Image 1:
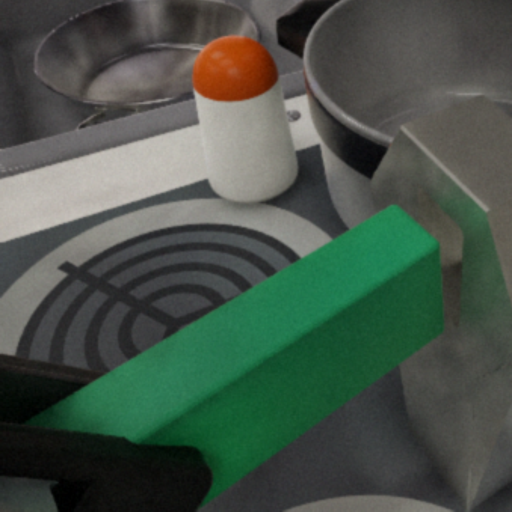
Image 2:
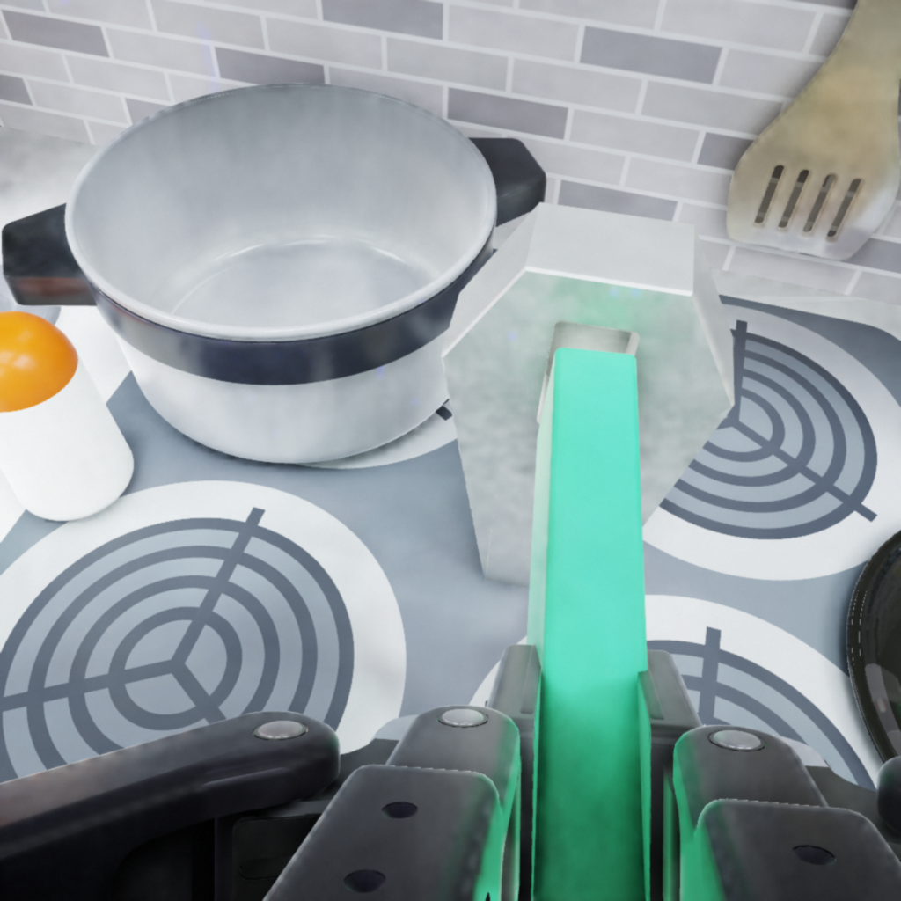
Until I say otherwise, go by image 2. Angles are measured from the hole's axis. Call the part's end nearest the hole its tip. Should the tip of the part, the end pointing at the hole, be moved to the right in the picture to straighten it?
Yes

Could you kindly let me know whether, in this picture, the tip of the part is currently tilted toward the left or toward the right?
The tip is tilted toward the left.

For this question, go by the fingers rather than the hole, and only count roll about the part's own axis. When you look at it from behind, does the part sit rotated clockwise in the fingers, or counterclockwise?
clockwise

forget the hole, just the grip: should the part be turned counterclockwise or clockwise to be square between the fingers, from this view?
counterclockwise

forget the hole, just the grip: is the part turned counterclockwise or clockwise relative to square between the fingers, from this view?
clockwise

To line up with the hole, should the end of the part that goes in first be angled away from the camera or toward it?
away
